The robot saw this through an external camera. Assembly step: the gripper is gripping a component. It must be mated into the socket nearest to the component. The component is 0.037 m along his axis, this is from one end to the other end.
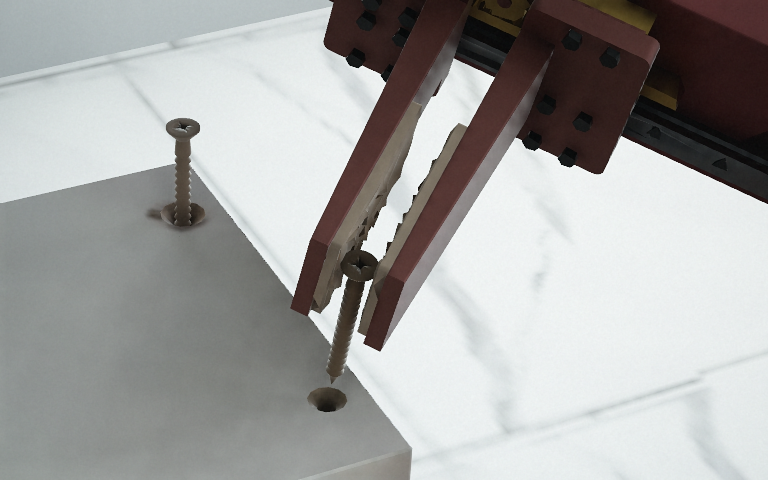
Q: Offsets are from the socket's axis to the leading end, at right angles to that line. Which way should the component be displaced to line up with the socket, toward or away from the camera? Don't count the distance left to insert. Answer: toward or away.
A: toward
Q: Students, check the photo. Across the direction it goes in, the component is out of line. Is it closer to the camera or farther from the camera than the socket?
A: Farther
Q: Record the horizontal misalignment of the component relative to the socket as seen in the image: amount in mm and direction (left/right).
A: 0.7 mm right
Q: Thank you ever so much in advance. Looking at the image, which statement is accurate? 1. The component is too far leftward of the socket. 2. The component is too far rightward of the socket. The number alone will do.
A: 2
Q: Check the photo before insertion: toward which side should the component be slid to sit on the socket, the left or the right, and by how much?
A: The left, 0.7 mm
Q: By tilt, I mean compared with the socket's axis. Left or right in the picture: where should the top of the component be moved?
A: Left
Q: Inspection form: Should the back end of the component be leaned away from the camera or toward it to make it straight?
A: The back end should be leaned 14° away from the camera.
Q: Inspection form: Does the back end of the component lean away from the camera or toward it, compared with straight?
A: The back end leans 14° toward the camera.
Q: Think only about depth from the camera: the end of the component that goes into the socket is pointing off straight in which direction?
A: Away from the camera
